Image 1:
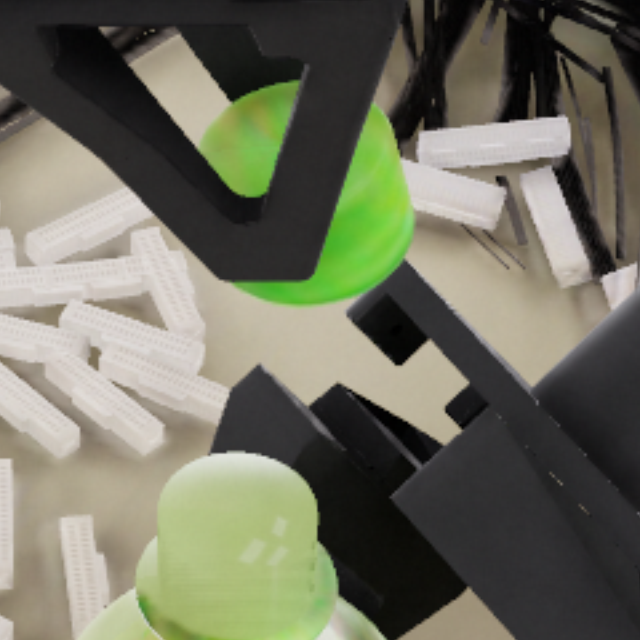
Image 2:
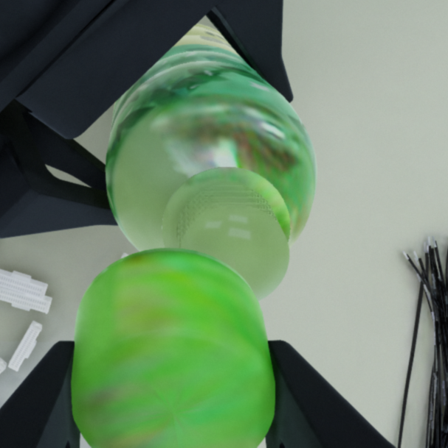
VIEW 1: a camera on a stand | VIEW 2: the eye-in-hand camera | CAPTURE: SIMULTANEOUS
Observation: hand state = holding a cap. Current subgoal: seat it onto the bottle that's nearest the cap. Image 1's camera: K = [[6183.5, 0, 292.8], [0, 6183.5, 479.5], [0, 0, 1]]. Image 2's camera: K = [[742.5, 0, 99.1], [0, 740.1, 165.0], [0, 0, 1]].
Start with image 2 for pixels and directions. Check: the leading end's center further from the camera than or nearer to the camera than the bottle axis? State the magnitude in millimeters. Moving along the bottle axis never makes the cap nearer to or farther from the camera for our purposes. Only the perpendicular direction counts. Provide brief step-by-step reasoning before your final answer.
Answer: Image 2: leading end at (168, 322), bottle at (234, 257)
Image 1: leading end at (315, 238), bottle at (237, 511)
Let g be the gap along the axis, d the offset away from image 2's camera, and s the offset to the right in image 2
s ≈ -14.3 mm
In image 2 it looks 7.5 mm out along the axis: 0.41 g + 0.91 d + 0.1 s = 7.5
In image 1 it looks 40.7 mm out along the axis: 0.67 g - 0.02 d - 0.74 s = 40.7
Solving: g = 44.6 mm, d = -10.3 mm
Final answer: Nearer, 10.3 mm
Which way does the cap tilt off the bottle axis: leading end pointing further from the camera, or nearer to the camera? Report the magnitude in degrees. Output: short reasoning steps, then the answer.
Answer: Leading end at (168, 322)
10 mm back along its center line: (170, 366)
If it were straight, that would be at (170, 354)
The difference has a component of 11.7 px further from the camera
At about 5.92 px/mm, that's 11.7 / 5.92 = 2.0 mm
Its rear end leans asin(2.0 / 10) = 12° that way, so its leading end points nearer to the camera
Final answer: Nearer, 12°
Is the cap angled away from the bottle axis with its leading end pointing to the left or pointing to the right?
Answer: Right
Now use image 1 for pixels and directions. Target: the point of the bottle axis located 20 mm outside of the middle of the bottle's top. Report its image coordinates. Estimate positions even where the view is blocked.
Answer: (241, 420)
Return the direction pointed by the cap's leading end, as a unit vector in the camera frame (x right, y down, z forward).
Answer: [0.16, 0.69, 0.70]
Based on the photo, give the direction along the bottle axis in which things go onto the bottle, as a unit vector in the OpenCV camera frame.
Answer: [-0.04, 0.68, 0.74]
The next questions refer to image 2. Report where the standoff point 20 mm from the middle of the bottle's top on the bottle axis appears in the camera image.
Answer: (246, 297)
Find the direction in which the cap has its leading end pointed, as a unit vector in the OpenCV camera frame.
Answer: [0.05, -0.46, 0.88]
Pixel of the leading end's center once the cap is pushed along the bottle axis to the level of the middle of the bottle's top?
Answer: (162, 226)
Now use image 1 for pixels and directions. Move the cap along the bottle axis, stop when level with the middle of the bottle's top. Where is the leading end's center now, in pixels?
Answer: (303, 443)
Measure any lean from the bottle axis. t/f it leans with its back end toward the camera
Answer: false
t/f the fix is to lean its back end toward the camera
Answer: true
